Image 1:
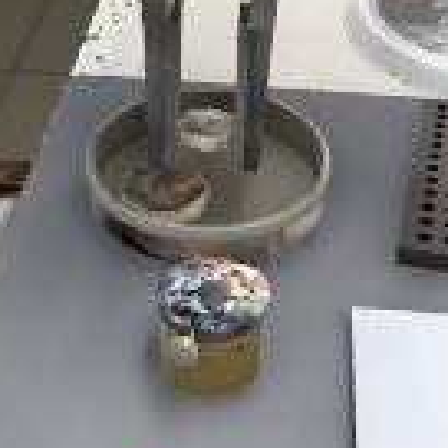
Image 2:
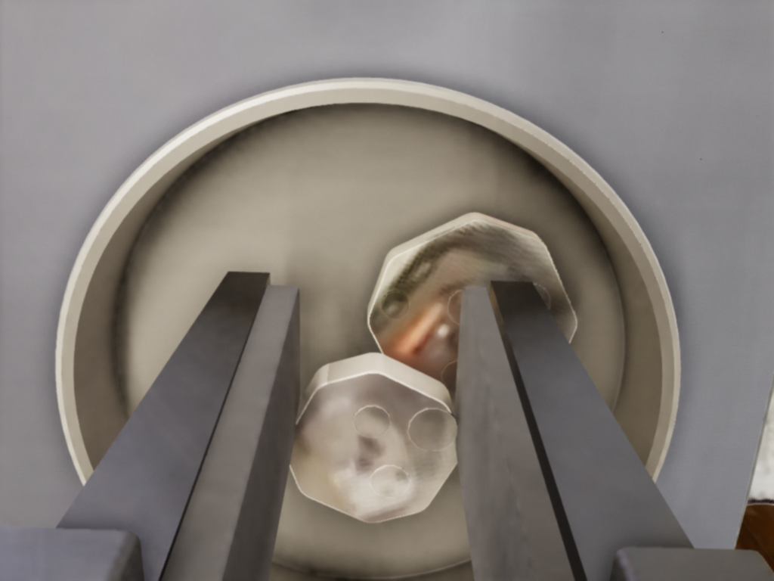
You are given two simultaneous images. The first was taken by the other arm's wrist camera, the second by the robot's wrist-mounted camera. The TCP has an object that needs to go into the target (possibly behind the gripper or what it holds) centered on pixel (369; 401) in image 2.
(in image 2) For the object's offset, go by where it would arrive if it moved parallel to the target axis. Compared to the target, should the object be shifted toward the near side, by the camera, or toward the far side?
Toward the near side, 0.7 mm.
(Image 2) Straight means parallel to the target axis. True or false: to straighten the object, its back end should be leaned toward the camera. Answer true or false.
true
